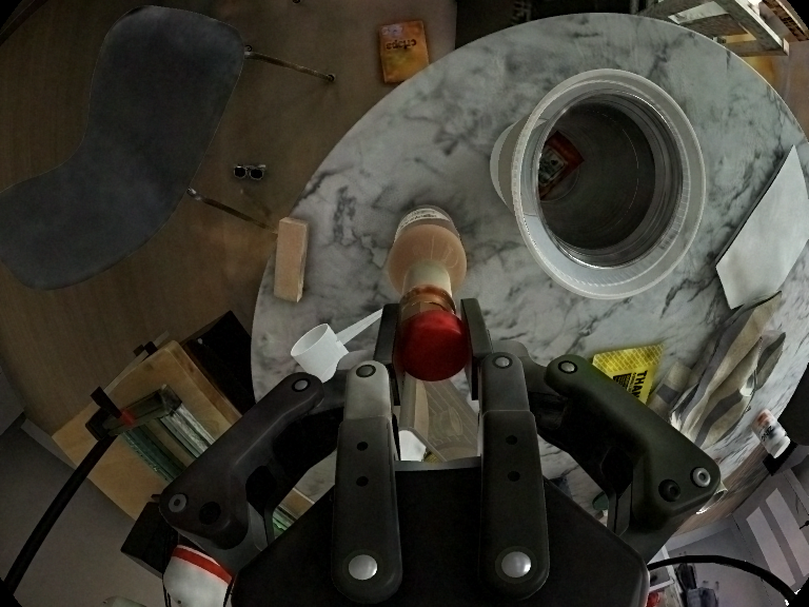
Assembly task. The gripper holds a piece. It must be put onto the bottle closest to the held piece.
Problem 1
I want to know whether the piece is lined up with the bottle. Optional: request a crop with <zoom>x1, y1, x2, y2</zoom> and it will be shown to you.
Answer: <zoom>360, 270, 500, 410</zoom>
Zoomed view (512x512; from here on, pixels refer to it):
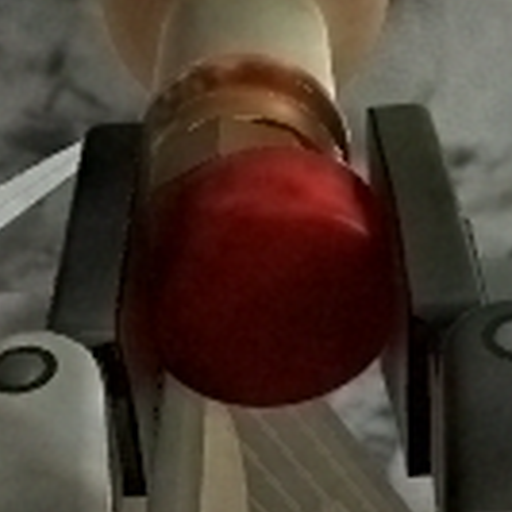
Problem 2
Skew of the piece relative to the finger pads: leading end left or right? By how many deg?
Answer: Right, 2°
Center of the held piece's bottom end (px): [265, 247]
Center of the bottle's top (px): [231, 243]
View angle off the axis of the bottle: 32°
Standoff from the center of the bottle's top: 1 mm
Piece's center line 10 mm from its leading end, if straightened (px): [265, 301]
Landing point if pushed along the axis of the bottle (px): [265, 244]
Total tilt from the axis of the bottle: 1°
